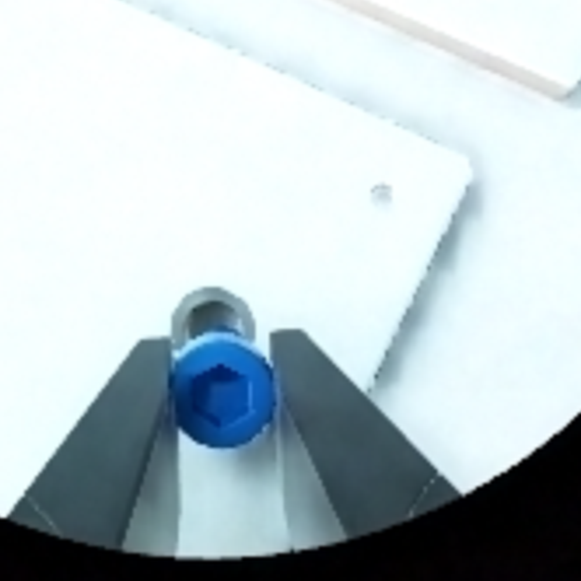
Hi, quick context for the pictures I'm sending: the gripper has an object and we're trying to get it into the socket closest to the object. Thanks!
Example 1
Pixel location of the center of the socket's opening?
(212, 330)

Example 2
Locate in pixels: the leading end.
(222, 354)

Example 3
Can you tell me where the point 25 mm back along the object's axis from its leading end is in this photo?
(221, 386)

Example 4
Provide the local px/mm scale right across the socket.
6.8

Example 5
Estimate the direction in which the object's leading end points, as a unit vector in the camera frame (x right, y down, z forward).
[0.05, -0.02, 1.00]

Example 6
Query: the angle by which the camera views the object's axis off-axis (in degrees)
9 degrees

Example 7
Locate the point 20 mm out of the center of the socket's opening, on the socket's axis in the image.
(201, 332)

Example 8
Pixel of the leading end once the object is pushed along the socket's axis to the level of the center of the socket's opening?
(223, 353)

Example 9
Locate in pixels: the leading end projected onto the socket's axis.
(211, 330)

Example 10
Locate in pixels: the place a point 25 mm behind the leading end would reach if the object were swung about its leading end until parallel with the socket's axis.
(208, 362)

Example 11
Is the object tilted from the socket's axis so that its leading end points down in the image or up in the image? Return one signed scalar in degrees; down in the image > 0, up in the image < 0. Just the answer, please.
-7

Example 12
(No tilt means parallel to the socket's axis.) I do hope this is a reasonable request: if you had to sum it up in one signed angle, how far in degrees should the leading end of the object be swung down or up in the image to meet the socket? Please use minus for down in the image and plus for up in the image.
-7°

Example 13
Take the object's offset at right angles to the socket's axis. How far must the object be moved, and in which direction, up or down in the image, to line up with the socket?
3.5 mm up

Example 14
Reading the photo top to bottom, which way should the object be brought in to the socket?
Toward the top

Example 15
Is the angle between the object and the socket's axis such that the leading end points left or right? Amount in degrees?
left, 3 degrees

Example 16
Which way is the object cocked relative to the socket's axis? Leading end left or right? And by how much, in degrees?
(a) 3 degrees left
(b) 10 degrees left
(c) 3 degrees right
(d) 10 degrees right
a

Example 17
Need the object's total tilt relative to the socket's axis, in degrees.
7 degrees
